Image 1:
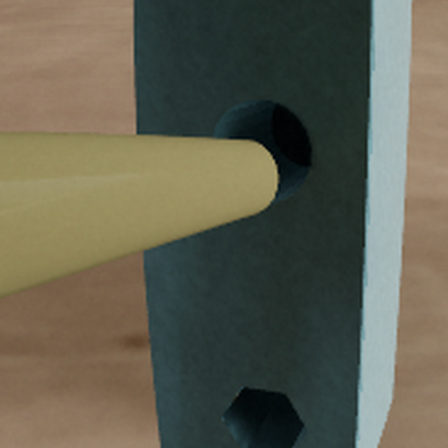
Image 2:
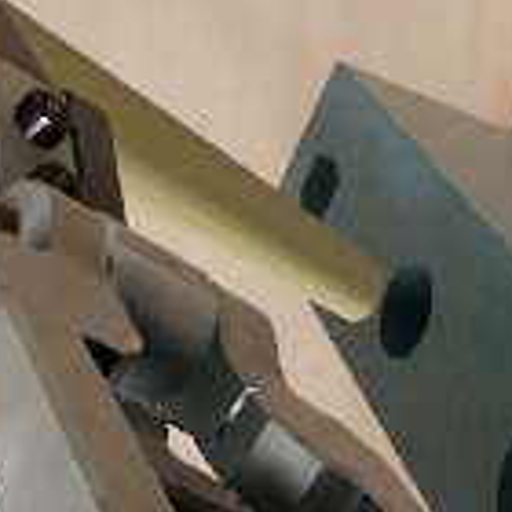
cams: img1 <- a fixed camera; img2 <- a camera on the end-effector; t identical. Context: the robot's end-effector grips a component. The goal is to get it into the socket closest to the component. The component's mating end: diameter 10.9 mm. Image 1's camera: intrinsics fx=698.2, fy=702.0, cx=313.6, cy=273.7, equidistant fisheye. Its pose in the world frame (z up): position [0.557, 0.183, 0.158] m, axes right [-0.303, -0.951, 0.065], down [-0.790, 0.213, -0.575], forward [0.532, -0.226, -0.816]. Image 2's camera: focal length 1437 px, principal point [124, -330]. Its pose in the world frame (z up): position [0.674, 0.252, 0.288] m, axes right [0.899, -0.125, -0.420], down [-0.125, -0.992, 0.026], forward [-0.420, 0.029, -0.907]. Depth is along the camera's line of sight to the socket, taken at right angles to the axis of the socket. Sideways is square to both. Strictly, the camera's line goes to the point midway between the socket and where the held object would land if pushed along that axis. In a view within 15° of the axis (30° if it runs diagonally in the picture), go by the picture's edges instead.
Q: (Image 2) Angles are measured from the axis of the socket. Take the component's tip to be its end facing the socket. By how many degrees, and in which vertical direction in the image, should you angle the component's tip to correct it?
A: 8° up

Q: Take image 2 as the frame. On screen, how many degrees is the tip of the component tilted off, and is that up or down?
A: 8°, down

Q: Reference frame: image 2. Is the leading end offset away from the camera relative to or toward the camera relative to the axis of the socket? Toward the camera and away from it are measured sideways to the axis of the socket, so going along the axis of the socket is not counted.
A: Away

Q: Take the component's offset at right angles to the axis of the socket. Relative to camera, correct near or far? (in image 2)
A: Near

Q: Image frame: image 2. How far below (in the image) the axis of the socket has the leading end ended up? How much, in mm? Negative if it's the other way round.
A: 0

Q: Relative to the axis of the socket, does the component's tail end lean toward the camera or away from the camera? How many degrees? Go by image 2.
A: Toward, 11 deg

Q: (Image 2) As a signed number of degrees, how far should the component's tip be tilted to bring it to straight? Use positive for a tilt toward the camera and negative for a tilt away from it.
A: +11°

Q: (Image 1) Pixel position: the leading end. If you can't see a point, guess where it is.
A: [245, 177]

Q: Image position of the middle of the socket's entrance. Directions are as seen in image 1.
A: [260, 152]

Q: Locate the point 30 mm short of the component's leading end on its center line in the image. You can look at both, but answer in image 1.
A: [50, 205]

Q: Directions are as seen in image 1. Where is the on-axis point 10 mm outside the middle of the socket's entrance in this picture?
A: [230, 167]

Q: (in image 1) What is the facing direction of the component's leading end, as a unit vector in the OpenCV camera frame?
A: [0.43, -0.18, 0.88]

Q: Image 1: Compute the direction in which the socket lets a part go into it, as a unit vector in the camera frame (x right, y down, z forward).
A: [0.25, -0.33, 0.91]

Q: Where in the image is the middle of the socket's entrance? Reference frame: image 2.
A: [405, 309]

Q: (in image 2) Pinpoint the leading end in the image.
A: [361, 289]

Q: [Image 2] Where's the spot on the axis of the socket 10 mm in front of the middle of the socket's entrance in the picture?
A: [341, 285]

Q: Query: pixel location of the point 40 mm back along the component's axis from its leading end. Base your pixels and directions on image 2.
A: [138, 152]

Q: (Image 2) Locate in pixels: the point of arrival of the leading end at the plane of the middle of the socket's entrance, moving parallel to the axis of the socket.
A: [399, 304]

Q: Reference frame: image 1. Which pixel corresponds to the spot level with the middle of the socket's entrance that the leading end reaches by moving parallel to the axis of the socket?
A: [262, 167]
